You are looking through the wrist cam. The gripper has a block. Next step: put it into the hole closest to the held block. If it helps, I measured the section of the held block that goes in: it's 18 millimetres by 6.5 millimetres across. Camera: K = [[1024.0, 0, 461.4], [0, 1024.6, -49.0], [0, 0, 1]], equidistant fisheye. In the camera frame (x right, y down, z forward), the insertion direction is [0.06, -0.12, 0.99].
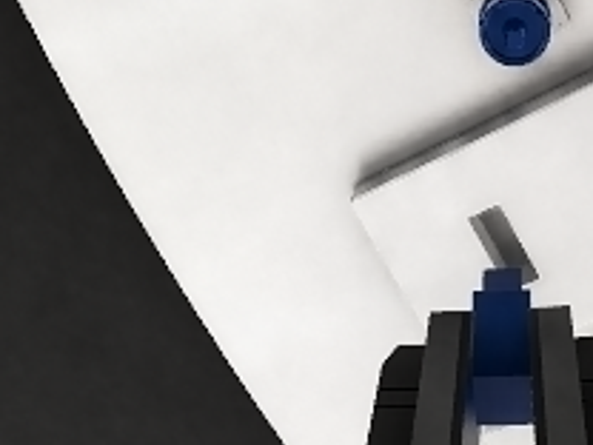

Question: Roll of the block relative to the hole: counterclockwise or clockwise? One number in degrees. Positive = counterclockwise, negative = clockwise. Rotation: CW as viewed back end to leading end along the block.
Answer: -25

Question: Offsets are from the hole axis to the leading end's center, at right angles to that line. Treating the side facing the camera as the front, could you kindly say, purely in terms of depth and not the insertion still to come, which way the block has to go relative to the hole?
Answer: Toward the back

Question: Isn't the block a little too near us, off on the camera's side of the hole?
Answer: Yes

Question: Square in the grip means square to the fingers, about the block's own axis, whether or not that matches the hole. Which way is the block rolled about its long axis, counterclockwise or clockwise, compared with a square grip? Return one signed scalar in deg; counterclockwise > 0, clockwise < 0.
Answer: -1
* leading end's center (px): (504, 313)
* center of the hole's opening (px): (504, 248)
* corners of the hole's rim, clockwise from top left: (467, 218), (499, 203), (540, 277), (509, 292)
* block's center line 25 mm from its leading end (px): (503, 397)
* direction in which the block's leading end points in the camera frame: [0.04, -0.20, 0.98]
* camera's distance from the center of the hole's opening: 22.1 cm
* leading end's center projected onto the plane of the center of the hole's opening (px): (507, 223)
